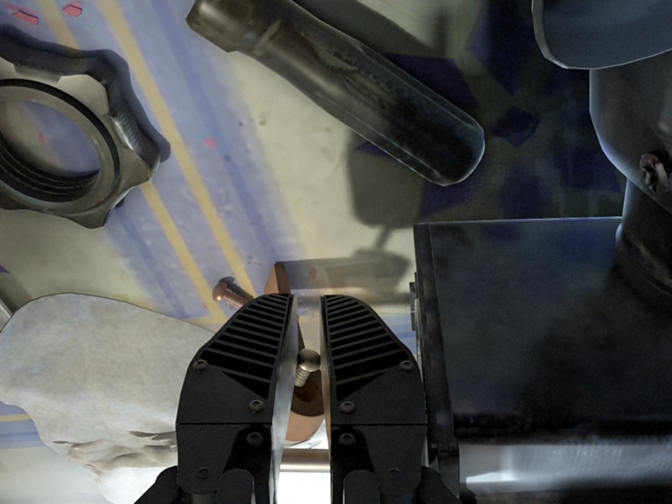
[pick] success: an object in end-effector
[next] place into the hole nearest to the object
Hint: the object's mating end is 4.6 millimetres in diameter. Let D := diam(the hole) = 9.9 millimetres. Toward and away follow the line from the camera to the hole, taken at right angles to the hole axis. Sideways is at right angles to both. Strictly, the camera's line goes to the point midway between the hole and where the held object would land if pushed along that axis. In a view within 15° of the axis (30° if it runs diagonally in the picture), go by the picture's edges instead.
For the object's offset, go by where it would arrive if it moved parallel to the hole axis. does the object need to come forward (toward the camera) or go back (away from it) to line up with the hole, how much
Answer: back, 1.8 mm
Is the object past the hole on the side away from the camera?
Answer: No
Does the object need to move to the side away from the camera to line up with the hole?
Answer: Yes
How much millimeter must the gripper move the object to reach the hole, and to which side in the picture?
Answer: 3.5 mm to the right
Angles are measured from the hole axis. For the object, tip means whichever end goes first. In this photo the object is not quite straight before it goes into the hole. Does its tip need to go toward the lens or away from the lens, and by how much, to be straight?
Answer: Away from the lens, 4.0°
